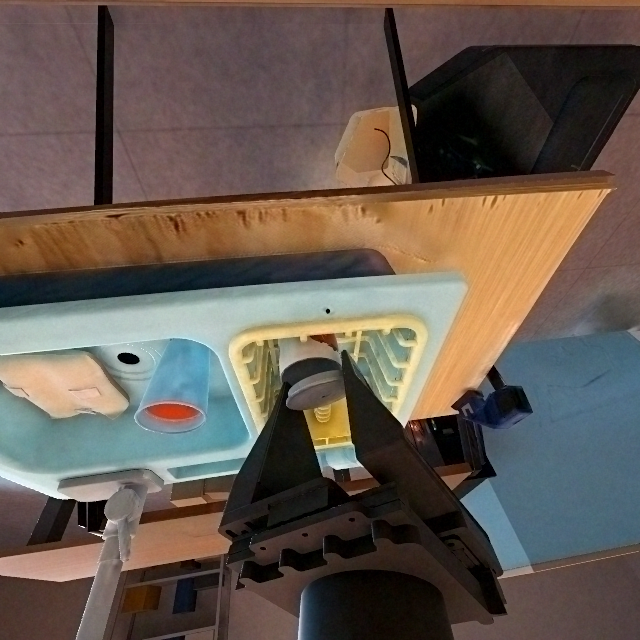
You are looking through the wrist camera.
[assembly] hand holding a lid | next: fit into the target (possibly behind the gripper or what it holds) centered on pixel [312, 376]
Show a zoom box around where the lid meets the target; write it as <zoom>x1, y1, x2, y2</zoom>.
<zoom>280, 310, 410, 440</zoom>
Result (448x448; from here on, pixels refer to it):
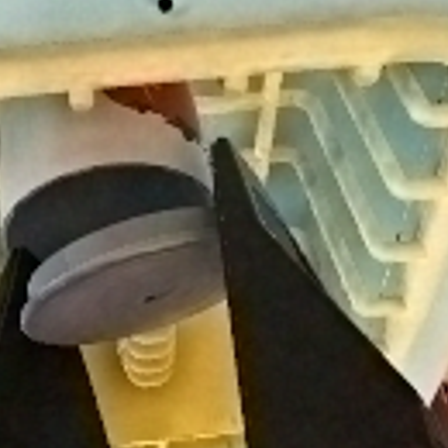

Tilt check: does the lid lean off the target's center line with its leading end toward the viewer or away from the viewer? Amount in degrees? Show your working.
Leading end at (137, 259)
10 mm back along its center line: (153, 311)
If it were straight, that would be at (145, 307)
The difference has a component of 6.3 px away from the viewer
At about 2.87 px/mm, that's 6.3 / 2.87 = 2.2 mm
Its tail end leans asin(2.2 / 10) = 13° that way, so its leading end points toward the viewer
=> toward, 13°

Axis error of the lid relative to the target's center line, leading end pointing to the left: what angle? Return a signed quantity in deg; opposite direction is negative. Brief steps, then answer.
Leading end at (137, 259)
10 mm back along its center line: (153, 311)
If it were straight, that would be at (145, 307)
The difference has a component of 7.4 px to the right
At about 5.64 px/mm, that's 7.4 / 5.64 = 1.3 mm
Its tail end leans asin(1.3 / 10) = 7° that way, so its leading end points to the left
=> 7

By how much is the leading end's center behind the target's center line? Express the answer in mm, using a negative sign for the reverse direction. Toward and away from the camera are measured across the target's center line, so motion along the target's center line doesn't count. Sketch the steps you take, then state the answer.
Leading end at (137, 259), target at (110, 229)
Gap along the axis ≈ 14.5 mm
Pushed straight in, it lands at (127, 195)
Its miss has a component of 31.1 px toward the viewer
Scale that way ≈ 2.94 px/mm
Offset = 31.1 / 2.94 = 10.6 mm
=> -10.6
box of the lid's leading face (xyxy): [27, 206, 243, 306]
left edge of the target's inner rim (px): (6, 246)
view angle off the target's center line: 56°
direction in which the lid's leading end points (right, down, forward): [-0.28, -0.81, 0.52]
